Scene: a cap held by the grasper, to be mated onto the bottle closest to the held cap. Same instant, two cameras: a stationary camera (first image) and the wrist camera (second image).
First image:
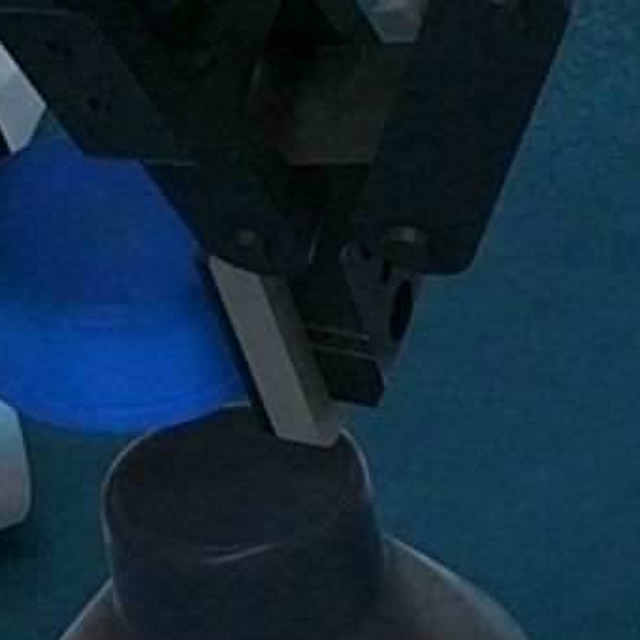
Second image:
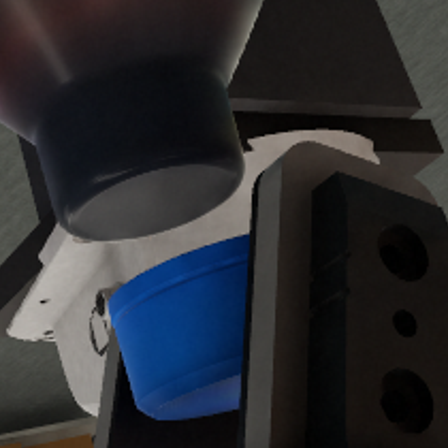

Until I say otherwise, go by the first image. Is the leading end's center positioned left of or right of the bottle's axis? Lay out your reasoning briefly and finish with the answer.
Leading end at (129, 328), bottle at (230, 474)
Gap along the axis ≈ 15.3 mm
Pushed straight on, it lands at (151, 445)
Its miss has a component of 72.1 px left
Scale that way ≈ 9.61 px/mm
Offset = 72.1 / 9.61 = 7.5 mm
Final answer: Left
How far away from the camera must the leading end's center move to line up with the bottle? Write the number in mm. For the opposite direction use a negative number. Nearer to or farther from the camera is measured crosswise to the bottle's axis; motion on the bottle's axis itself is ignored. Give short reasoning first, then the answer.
The first image: leading end at (129, 328), bottle at (230, 474)
The second image: leading end at (239, 271), bottle at (155, 203)
Let g be the gap along the axis, d the offset away from the first image's camera, and s the offset to the right in the first image
s ≈ -7.5 mm
In the first image it looks 16.6 mm out along the axis: 0.8 g + 0.6 d = 16.6
In the second image it looks 7.7 mm across the axis (right is positive): 1.0 d - 0.04 s = 7.7
Solving: g = 15.2 mm, d = 7.4 mm
Final answer: -7.4
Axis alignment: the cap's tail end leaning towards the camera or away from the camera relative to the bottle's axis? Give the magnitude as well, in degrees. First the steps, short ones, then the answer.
If it were straight, the cap would be seen about 54° from end-on
It's seen about 52° from end-on
Its tail end leans 54 - 52 = 2° towards the camera, so its leading end points away from the camera
Final answer: Towards, 2°
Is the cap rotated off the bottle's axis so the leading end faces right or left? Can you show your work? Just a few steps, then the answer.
Leading end at (129, 328)
10 mm back along its center line: (121, 251)
If it were straight, that would be at (114, 250)
The difference has a component of 6.7 px right
At about 9.83 px/mm, that's 6.7 / 9.83 = 0.7 mm
Its tail end leans asin(0.7 / 10) = 4° that way, so its leading end points left
Final answer: Left
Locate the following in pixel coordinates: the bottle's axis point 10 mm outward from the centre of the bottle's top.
(216, 398)
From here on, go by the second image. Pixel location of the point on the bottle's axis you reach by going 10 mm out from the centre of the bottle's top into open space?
(175, 269)
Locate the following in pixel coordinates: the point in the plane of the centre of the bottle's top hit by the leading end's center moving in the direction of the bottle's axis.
(205, 167)
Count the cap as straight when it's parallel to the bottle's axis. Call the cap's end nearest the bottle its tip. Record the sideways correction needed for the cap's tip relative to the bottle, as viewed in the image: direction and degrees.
Left, 2°
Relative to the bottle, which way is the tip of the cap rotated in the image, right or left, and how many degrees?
Right, 2 degrees
